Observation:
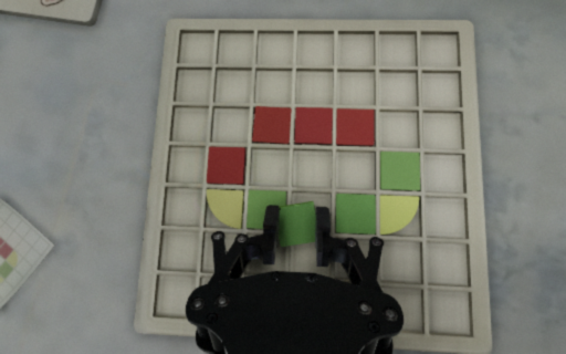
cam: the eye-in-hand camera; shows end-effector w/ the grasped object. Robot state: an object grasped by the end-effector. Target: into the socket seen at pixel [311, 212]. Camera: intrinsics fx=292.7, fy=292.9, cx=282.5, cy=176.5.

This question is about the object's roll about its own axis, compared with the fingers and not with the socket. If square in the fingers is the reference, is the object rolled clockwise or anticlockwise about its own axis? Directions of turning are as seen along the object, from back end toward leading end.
anticlockwise
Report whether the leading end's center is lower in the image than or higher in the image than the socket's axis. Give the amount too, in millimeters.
lower, 7 mm
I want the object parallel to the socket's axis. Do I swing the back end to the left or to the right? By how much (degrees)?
Unclear from this view: somewhere between 11.0° left and 35.0° right. I'd look again from closer, or from another side.
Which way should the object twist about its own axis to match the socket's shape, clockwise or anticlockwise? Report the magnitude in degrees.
clockwise, 11.6°
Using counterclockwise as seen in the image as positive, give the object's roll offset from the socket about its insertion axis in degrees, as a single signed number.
11.6
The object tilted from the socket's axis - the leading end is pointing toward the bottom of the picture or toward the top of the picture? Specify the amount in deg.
Hard to tell from this view: probably between 28.0° up and 17.0° down. I'd look again from closer, or from another side.
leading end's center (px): x=297, y=223
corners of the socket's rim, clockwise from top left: x=291, y=191, x=331, y=192, x=331, y=233, x=290, y=231
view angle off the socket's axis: 2.8°
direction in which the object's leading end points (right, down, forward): [0.07, -0.17, 0.98]
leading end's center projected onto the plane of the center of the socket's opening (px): x=297, y=223
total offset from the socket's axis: 12 mm
